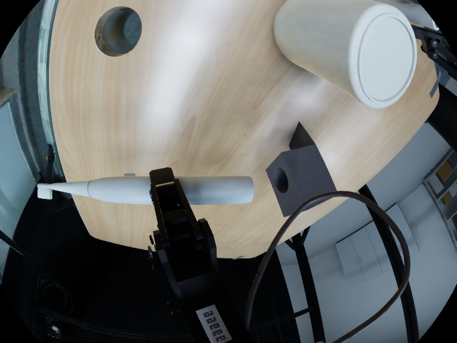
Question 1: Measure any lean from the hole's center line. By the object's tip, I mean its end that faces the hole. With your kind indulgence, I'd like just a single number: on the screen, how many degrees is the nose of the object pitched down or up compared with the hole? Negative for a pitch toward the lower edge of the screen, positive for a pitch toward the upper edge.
-14°
